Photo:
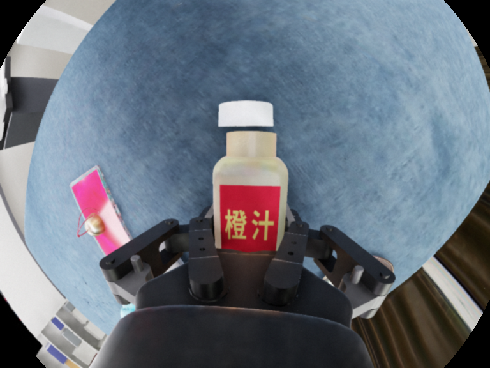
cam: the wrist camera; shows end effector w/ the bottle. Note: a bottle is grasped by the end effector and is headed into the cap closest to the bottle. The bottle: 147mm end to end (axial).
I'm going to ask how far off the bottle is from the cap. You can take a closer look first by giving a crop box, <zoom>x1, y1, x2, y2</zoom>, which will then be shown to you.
<zoom>160, 80, 370, 290</zoom>
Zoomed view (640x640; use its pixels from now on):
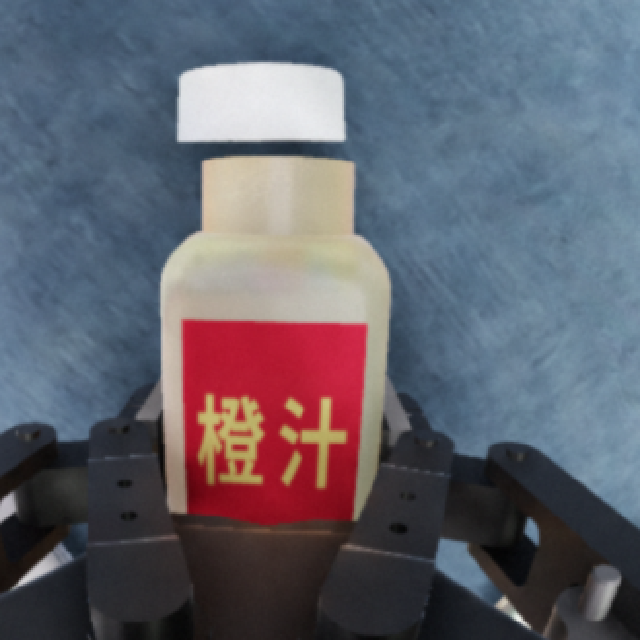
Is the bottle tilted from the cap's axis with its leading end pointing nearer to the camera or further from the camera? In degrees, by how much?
7° further
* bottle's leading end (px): (278, 163)
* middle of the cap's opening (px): (261, 140)
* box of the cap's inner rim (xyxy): [187, 139, 336, 141]
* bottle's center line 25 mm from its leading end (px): (277, 270)
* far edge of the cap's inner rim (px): (262, 140)
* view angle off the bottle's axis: 85°
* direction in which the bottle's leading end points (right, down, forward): [0.01, -0.98, -0.18]
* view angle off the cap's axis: 90°
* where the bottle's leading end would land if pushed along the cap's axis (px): (278, 140)
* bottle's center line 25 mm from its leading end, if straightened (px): (279, 268)
